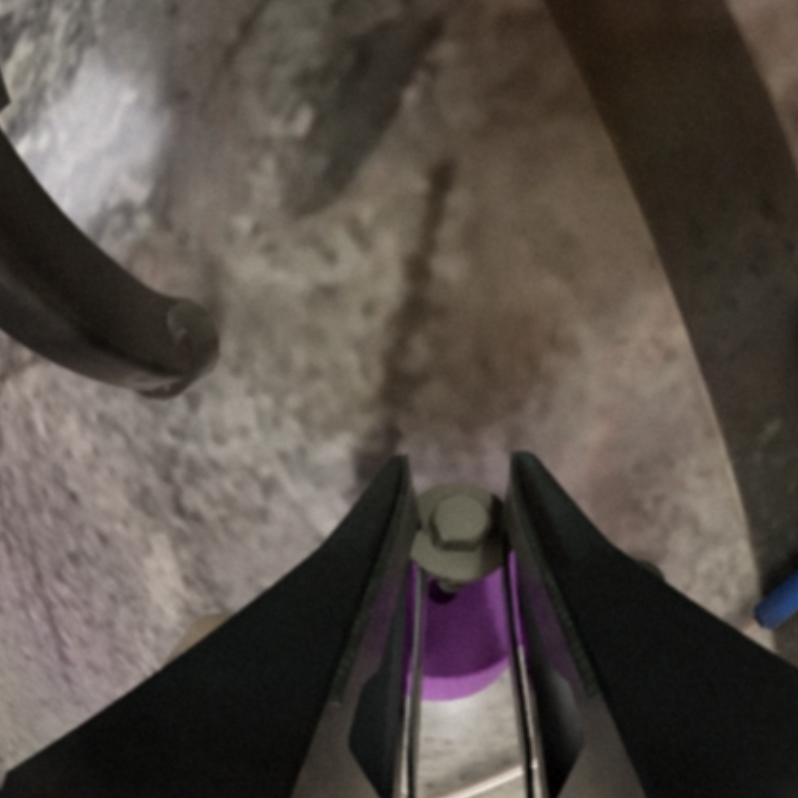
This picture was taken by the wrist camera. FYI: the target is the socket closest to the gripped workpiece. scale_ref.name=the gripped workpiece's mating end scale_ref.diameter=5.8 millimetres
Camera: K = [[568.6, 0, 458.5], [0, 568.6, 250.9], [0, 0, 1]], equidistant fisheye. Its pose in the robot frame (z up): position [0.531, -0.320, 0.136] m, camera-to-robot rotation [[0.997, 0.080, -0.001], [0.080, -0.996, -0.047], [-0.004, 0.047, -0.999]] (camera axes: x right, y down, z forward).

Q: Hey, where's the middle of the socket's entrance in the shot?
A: [441, 590]
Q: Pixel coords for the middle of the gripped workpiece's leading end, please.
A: [451, 581]
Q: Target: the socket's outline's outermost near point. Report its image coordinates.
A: [439, 604]
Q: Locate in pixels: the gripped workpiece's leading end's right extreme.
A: [465, 582]
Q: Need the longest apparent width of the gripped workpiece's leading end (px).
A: 29 px
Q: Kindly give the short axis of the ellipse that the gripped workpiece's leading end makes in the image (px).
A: 25 px
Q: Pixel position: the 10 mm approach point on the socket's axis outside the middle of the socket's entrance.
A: [443, 573]
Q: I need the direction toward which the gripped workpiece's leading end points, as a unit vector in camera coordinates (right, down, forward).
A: [-0.07, 0.84, 0.54]
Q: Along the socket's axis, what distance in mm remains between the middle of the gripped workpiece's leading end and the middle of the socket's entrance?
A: 10 mm
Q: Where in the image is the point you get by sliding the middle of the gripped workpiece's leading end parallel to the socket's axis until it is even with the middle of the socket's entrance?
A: [448, 598]
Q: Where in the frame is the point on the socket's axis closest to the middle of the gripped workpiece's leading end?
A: [443, 572]
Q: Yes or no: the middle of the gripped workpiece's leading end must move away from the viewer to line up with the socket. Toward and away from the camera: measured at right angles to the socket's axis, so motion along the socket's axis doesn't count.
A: Yes
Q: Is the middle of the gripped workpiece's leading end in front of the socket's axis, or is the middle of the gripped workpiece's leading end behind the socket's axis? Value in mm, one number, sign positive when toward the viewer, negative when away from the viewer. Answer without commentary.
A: 2
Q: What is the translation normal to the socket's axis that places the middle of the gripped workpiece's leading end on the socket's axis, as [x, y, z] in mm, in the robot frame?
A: [-1.5, 1.0, -1.6]
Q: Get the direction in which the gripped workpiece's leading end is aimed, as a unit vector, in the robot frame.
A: [0.00, -0.87, -0.50]
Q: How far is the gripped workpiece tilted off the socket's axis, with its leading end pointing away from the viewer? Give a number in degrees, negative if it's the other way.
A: -1
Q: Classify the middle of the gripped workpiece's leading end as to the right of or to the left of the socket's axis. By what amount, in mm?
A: Right, 2 mm
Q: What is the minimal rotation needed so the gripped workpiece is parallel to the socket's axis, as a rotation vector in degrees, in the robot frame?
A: [1, 0, 0]
